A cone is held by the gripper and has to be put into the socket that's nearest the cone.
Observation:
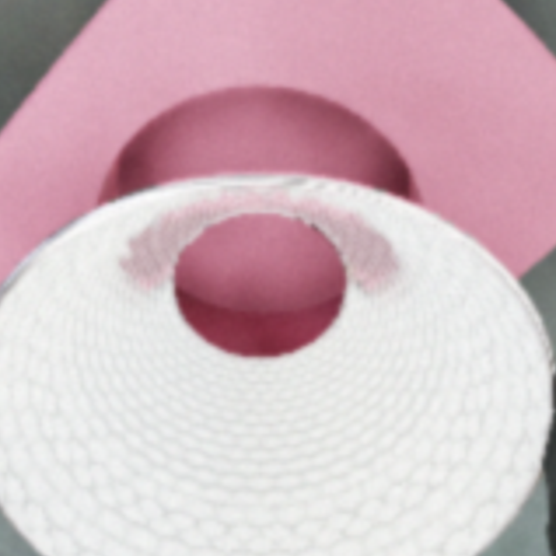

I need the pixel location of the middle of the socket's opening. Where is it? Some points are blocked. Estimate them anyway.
(259, 243)
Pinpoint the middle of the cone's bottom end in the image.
(260, 287)
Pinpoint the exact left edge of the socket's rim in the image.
(95, 232)
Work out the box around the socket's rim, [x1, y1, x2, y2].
[95, 85, 425, 372]
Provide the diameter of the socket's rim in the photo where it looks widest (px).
330
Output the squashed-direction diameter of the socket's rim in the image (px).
285
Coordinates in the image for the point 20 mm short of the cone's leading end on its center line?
(260, 358)
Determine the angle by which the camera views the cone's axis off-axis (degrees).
30
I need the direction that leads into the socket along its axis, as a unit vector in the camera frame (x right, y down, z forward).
[0.02, -0.40, 0.92]
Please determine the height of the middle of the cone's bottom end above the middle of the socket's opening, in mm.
3
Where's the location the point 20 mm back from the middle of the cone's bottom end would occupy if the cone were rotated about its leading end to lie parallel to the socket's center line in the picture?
(255, 365)
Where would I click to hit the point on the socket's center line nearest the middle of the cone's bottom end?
(259, 252)
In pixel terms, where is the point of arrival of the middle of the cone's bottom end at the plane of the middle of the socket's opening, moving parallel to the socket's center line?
(260, 278)
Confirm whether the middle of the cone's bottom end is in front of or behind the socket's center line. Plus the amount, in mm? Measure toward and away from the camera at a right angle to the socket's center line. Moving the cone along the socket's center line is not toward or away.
7 mm behind
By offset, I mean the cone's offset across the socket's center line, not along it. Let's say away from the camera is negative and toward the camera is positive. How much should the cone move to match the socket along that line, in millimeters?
+7 mm
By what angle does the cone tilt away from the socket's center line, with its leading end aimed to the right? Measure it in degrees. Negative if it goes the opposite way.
-2
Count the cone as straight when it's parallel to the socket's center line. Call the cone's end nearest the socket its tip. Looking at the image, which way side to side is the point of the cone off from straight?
Left
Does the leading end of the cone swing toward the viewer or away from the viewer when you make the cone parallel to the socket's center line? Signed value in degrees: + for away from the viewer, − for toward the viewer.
-4
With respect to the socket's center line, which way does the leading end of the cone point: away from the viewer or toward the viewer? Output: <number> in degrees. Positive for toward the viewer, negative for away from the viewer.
-4
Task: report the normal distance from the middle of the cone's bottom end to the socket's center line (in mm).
7
